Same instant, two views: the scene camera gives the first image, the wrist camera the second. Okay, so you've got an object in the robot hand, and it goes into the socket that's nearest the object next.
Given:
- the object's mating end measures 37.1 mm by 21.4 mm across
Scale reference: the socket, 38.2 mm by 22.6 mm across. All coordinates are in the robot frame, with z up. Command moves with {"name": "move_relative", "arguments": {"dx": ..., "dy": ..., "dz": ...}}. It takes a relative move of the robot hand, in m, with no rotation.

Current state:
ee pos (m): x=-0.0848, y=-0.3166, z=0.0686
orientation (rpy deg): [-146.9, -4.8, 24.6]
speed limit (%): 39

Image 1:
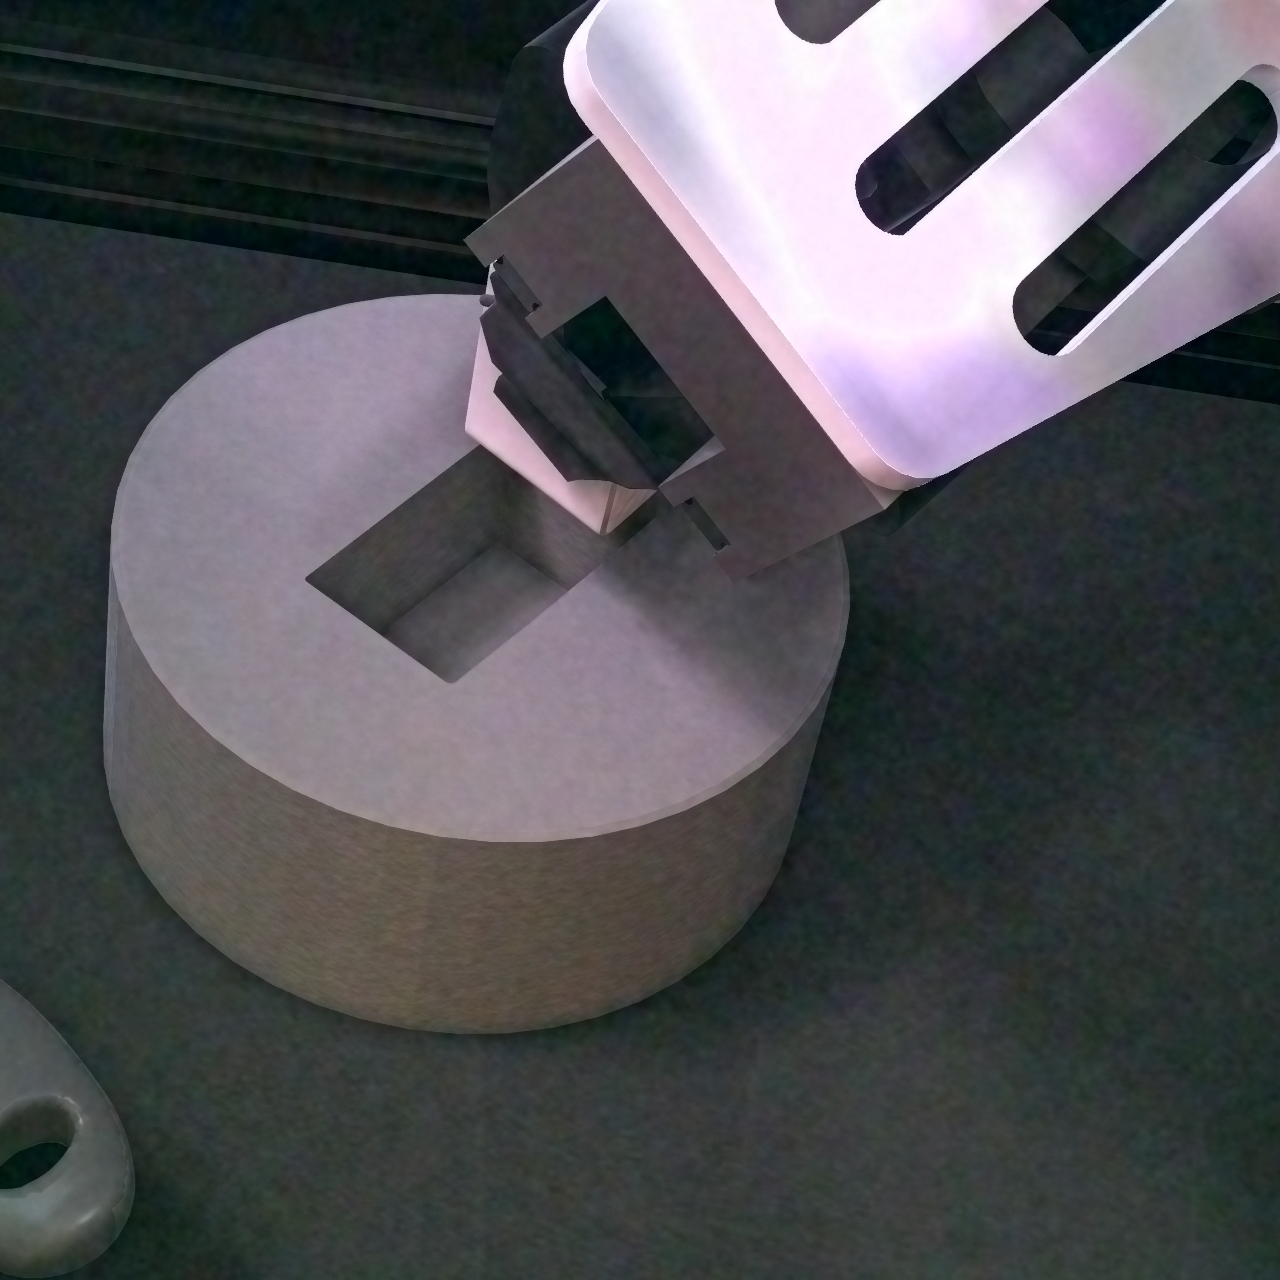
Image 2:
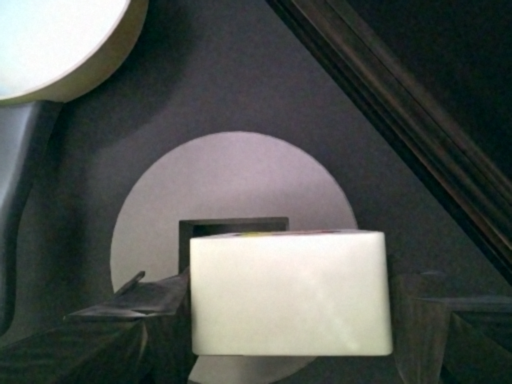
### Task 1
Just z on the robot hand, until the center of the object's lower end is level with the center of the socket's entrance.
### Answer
{"name": "move_relative", "arguments": {"dx": 0.0000, "dy": 0.0000, "dz": -0.0146}}
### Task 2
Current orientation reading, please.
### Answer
[-146.9, -4.8, 24.6]
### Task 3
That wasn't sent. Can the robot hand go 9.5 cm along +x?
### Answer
{"name": "move_relative", "arguments": {"dx": 0.0950, "dy": 0.0000, "dz": 0.0000}}
